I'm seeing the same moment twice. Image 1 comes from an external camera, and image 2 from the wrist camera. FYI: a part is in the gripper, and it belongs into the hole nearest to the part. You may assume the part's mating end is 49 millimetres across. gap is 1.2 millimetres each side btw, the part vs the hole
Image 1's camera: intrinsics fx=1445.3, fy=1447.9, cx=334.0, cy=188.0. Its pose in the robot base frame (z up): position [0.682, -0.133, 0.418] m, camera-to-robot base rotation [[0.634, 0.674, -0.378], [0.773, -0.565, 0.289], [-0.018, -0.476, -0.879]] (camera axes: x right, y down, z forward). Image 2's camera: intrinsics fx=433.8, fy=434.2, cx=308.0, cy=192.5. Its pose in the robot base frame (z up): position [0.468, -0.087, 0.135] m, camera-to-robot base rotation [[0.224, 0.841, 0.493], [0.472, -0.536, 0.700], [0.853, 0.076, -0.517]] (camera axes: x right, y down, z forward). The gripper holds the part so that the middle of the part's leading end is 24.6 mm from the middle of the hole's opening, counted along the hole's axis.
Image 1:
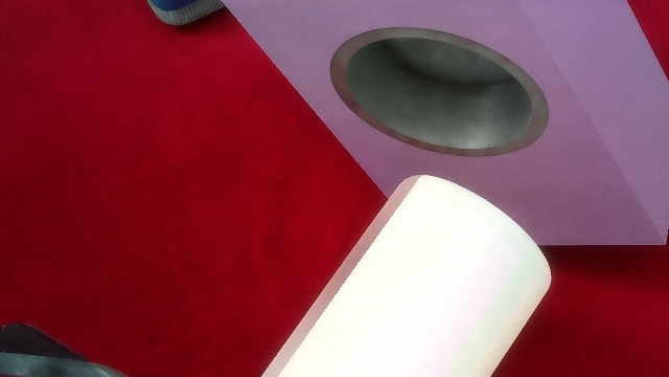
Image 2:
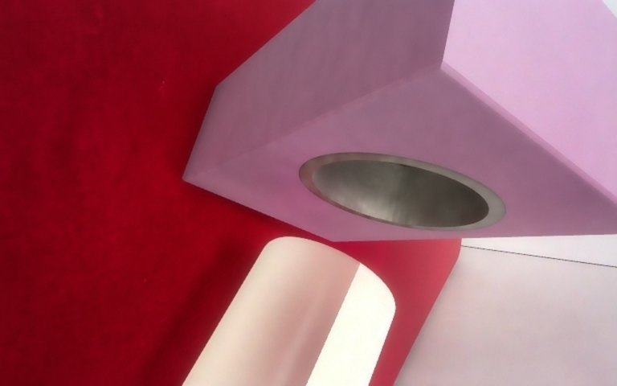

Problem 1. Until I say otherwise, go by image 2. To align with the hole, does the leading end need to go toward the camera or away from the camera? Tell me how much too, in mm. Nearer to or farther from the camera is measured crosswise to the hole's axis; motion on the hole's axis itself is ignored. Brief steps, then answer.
Image 2: leading end at (328, 278), hole at (396, 198)
Image 1: leading end at (476, 232), hole at (438, 95)
Let g be the gap along the axis, d the offset away from image 2's camera, and s the offset to the right in image 2
s ≈ -14.8 mm
In image 2 it looks 31.4 mm out along the axis: 0.95 g + 0.32 d + 0.02 s = 31.4
In image 1 it looks 20.0 mm across the axis (right is positive): 0.95 d + 0.32 s = 20.0
Solving: g = 24.6 mm, d = 26.0 mm
Answer: Toward, 26.0 mm
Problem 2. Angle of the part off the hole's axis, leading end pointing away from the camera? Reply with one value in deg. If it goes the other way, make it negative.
16
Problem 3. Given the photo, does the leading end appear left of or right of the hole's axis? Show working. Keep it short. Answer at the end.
Leading end at (328, 278), hole at (396, 198)
Gap along the axis ≈ 24.6 mm
Pushed straight in, it lands at (345, 210)
Its miss has a component of 46.0 px left
Scale that way ≈ 3.1 px/mm
Offset = 46.0 / 3.1 = 14.8 mm
Answer: Left
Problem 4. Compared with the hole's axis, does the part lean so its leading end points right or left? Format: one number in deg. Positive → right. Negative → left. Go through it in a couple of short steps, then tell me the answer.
Leading end at (328, 278)
30 mm back along its center line: (288, 361)
If it were straight, that would be at (305, 370)
The difference has a component of 17.2 px left
At about 3.2 px/mm, that's 17.2 / 3.2 = 5.4 mm
Its rear end leans asin(5.4 / 30) = 10° that way, so its leading end points right
Answer: 10
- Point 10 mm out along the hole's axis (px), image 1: (429, 127)
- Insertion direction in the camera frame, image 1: [0.27, -0.85, 0.45]
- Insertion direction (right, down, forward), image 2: [0.26, -0.92, 0.29]
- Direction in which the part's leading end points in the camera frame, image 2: [0.43, -0.74, 0.51]
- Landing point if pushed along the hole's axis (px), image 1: (495, 155)
